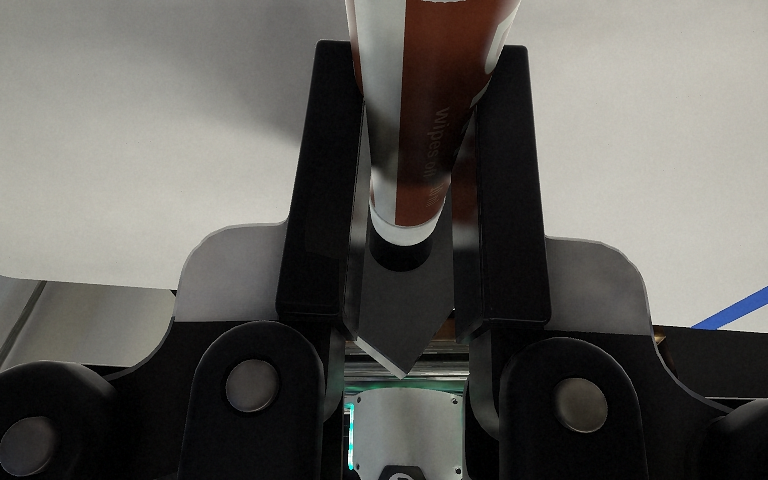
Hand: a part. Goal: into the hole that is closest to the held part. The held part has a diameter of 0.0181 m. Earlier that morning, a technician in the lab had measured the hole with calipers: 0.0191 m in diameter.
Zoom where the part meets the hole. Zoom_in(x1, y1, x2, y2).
zoom_in(250, 0, 590, 340)
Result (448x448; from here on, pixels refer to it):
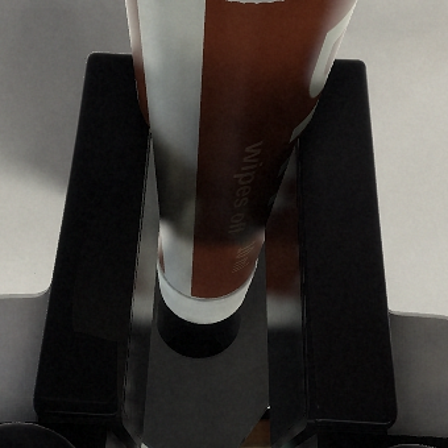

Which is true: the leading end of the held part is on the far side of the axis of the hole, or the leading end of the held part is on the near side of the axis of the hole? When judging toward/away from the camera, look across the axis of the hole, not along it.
Far side

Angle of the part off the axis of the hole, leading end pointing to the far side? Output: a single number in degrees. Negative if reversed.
6

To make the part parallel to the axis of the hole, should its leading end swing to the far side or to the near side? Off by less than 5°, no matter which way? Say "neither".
Near side

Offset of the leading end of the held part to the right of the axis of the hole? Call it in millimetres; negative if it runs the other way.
0.3
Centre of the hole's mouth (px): (198, 317)
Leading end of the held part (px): (203, 281)
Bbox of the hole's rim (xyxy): [156, 278, 240, 358]
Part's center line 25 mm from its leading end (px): (209, 235)
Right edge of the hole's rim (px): (240, 321)
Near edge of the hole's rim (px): (193, 358)
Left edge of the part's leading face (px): (160, 277)
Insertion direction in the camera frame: [0.00, 0.34, 0.94]
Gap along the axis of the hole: 11.7 mm
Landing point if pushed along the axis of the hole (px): (201, 302)
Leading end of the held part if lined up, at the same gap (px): (200, 297)
